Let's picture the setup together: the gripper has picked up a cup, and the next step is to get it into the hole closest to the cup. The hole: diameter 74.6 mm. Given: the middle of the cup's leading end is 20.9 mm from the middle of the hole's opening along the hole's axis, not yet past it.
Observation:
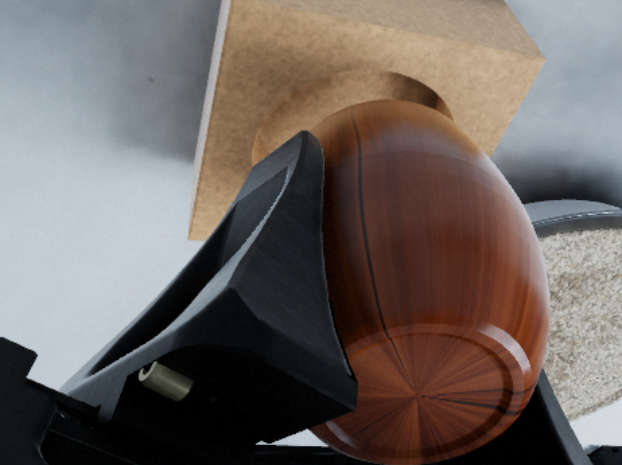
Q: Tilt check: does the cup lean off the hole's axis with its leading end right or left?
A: right
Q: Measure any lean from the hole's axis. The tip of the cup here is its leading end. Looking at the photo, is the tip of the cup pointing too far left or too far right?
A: It's pointing too far right.
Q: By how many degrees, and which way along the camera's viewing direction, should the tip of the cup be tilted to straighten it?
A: 11.8° toward the camera
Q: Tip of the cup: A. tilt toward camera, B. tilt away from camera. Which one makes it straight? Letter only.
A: A
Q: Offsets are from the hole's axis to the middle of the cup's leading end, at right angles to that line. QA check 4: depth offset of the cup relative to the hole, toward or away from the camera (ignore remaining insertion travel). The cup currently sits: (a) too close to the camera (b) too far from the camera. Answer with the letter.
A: a
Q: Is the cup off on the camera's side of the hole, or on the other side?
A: the camera's side
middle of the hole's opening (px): (356, 155)
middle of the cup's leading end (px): (383, 184)
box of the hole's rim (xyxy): [252, 69, 455, 224]
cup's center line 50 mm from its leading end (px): (400, 292)
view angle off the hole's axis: 42.9°
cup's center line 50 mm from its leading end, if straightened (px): (417, 314)
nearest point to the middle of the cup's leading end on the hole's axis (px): (365, 197)
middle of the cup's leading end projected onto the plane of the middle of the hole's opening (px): (372, 143)
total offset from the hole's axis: 7.8 mm
